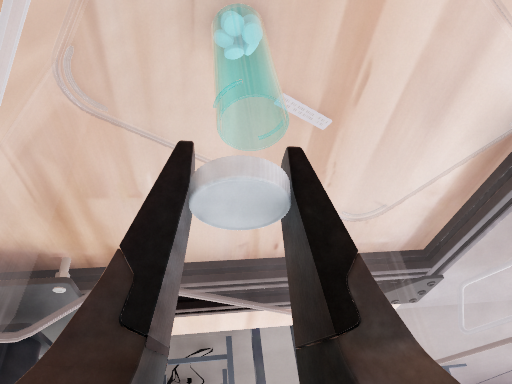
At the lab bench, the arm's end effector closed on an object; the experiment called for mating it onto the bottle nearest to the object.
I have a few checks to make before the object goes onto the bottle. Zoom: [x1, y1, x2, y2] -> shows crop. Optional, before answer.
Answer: [180, 50, 370, 240]
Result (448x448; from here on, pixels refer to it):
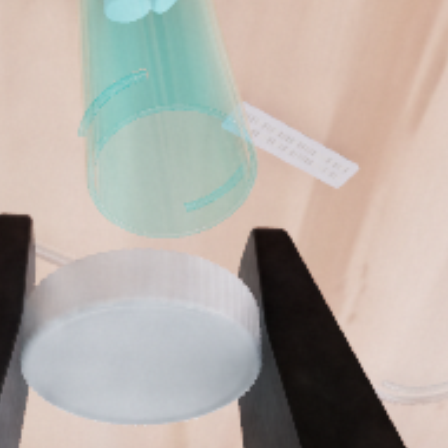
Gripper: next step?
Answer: Tilt the object's tail end 5.2° right and 4.6° to the near side, pivoting on its leading end. Move the object 6.2 mm right and 1.0 mm to the far side. Then guide it straight on.
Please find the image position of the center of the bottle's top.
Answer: [173, 177]
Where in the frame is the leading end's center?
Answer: [141, 321]
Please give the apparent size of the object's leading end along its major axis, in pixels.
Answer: 235 px
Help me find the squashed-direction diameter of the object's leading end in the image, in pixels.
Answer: 134 px
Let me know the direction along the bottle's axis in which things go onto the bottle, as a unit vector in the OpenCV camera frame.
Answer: [-0.11, -0.77, 0.62]
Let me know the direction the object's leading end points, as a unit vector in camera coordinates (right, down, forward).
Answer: [-0.03, -0.83, 0.56]
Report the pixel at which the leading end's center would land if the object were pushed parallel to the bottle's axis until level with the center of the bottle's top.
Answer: [125, 177]
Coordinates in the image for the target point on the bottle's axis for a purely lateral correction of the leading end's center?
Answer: [196, 319]
